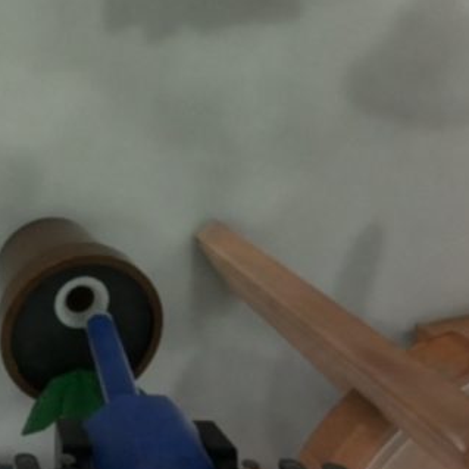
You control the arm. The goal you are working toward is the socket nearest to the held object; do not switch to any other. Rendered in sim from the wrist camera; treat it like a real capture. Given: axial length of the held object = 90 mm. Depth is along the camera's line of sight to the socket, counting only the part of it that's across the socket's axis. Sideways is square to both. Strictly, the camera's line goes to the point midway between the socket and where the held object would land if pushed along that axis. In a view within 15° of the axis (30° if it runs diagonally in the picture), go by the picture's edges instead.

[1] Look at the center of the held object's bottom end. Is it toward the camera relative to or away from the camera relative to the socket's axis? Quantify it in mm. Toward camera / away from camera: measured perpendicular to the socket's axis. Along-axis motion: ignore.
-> Away, 6 mm

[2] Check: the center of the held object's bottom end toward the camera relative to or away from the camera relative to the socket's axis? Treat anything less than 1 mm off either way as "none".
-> Away

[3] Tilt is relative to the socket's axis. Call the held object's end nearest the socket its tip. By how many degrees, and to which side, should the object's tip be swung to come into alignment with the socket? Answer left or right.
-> 8 degrees, left

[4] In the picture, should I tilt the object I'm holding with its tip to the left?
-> Yes

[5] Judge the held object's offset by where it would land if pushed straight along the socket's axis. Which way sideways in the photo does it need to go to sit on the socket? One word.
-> left

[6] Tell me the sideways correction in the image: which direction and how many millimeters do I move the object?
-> Left, 2 mm

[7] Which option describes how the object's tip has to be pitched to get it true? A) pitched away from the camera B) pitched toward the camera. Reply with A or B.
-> B

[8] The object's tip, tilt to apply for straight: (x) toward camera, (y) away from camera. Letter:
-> x

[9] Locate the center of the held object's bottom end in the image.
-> (96, 315)

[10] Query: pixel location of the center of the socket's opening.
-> (81, 302)

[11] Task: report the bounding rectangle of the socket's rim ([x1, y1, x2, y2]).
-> [63, 285, 100, 319]

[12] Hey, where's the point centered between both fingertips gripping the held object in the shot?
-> (137, 455)

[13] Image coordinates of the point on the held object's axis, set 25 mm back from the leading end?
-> (108, 355)

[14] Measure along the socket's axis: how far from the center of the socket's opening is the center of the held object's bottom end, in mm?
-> 4 mm

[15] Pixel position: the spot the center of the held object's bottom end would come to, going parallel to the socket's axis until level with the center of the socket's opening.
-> (93, 310)

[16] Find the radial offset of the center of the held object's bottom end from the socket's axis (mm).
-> 6 mm
